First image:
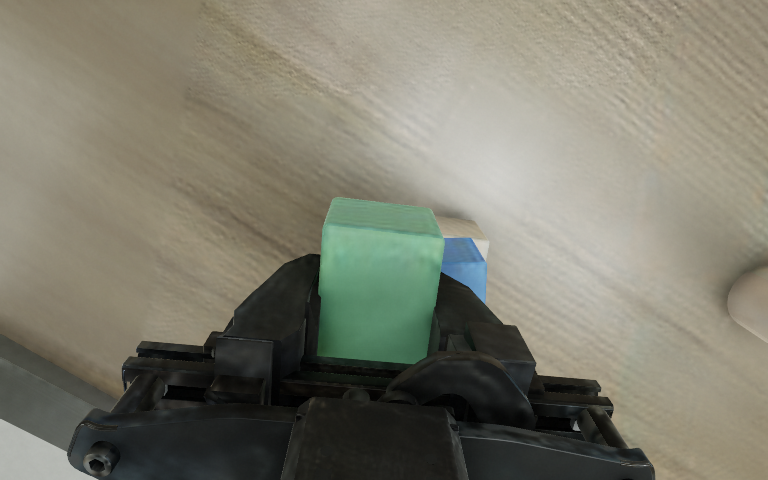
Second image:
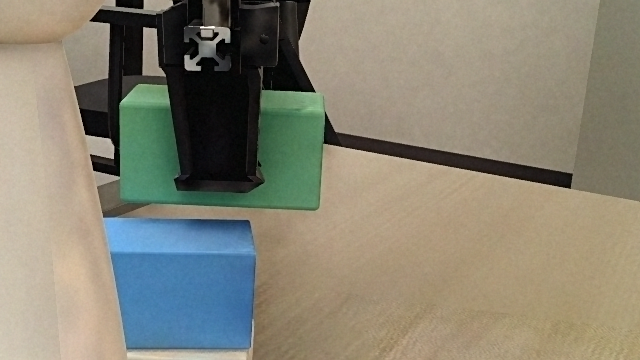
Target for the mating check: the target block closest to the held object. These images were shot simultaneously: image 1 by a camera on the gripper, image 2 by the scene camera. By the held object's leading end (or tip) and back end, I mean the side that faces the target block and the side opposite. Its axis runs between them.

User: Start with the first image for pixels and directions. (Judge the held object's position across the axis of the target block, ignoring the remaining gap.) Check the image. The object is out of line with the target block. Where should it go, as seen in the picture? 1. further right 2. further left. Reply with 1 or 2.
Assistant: 1
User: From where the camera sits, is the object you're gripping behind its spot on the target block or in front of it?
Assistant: In front
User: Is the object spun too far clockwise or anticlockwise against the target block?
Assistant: clockwise
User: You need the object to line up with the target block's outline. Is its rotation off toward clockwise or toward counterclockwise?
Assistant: It's off toward clockwise.
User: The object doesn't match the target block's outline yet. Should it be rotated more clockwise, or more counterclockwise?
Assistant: It should be rotated more counterclockwise.
